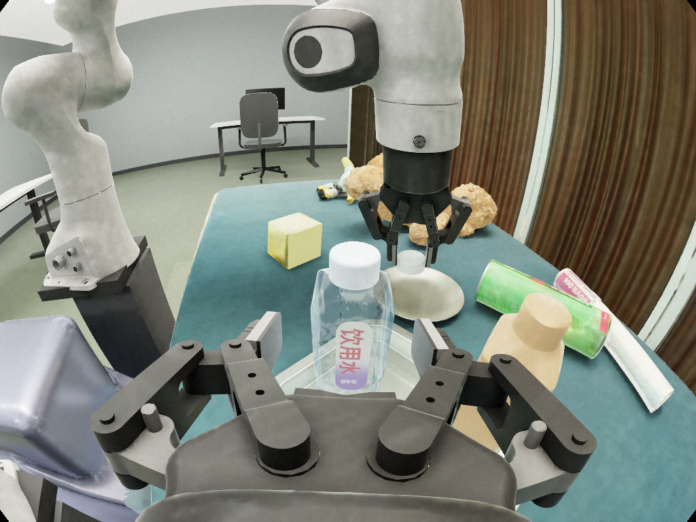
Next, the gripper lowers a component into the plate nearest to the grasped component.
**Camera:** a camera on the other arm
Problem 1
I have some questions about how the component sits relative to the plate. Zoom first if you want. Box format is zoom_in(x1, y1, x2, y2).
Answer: zoom_in(310, 160, 530, 380)
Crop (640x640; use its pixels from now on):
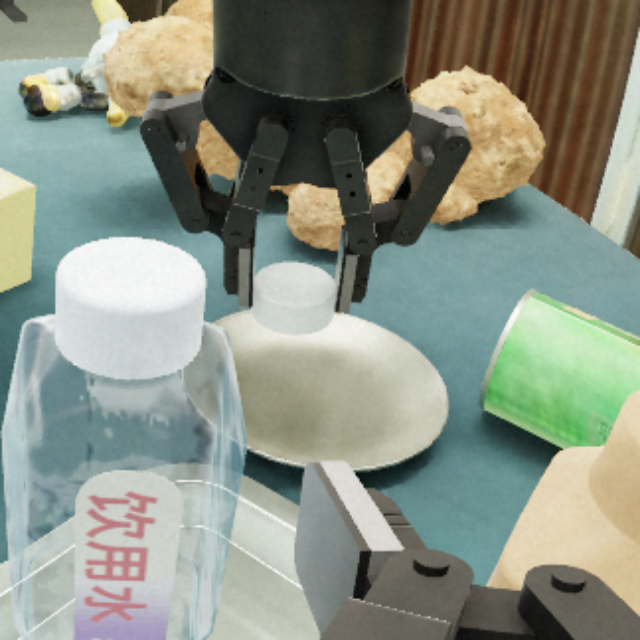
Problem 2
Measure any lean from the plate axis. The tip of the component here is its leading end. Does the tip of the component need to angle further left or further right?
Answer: Further left
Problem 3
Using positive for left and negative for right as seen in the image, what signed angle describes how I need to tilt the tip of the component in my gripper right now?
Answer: 3°
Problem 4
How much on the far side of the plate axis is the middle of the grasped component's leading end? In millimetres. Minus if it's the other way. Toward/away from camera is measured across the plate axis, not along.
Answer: 7
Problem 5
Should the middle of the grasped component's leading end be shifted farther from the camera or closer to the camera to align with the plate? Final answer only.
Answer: Closer
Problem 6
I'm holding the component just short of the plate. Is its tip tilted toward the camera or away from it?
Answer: Away from the camera.
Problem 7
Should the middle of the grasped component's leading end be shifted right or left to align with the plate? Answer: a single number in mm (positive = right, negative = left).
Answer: 18
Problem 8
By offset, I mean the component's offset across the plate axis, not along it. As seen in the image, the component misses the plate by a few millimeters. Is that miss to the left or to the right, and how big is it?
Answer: To the left, 18 mm
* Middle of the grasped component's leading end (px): (292,311)
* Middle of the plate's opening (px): (317,377)
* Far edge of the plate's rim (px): (327,311)
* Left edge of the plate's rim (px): (189,352)
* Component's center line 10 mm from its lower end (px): (294,293)
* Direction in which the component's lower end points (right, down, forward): [0.03, 0.84, 0.54]
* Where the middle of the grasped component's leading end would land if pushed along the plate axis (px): (283,362)
